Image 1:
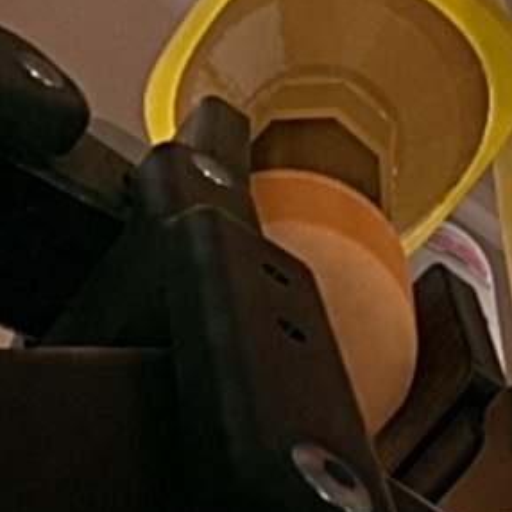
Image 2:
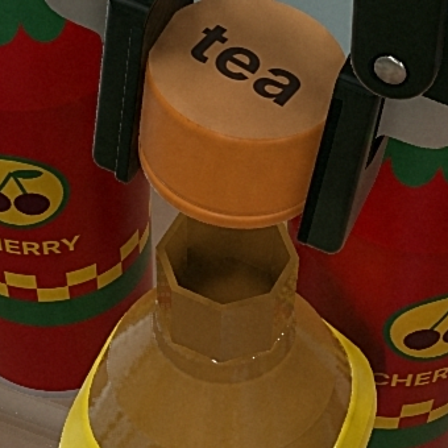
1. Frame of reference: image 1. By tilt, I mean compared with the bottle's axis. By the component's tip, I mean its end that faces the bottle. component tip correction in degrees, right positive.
4

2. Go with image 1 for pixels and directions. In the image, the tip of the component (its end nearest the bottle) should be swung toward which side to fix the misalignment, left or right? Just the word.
right

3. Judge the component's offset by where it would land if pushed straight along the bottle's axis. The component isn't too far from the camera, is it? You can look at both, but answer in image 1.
Yes, it is.

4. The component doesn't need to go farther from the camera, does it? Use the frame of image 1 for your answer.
No, it doesn't.
